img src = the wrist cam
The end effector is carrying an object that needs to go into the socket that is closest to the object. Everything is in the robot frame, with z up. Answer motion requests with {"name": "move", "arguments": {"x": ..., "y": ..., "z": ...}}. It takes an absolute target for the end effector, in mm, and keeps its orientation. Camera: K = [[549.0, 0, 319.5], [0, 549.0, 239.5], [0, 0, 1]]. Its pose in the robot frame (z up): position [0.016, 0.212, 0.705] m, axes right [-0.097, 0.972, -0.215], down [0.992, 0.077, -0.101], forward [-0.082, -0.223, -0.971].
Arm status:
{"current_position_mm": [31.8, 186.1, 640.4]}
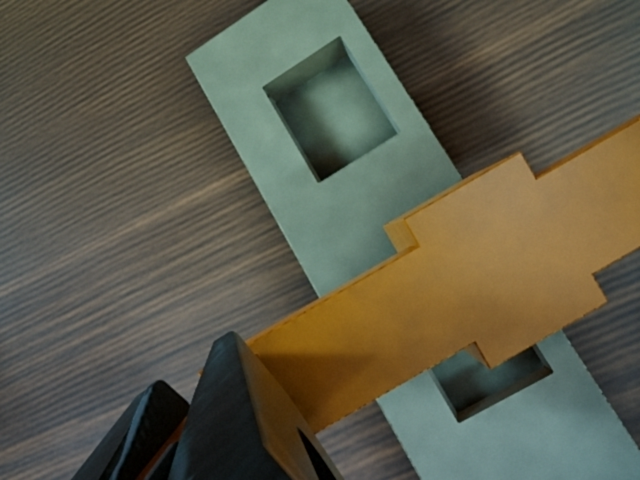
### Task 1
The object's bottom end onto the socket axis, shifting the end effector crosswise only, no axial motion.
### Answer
{"name": "move", "arguments": {"x": 49.3, "y": 189.8, "z": 640.4}}
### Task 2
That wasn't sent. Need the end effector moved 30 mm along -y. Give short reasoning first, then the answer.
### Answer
Now at [31.8, 186.1, 640.4]
Move by [0.0, -30.0, 0.0]
x: 31.8 + 0.0 = 31.8
y: 186.1 - 30.0 = 156.1
z: 640.4 + 0.0 = 640.4
Final answer: {"name": "move", "arguments": {"x": 31.8, "y": 156.1, "z": 640.4}}
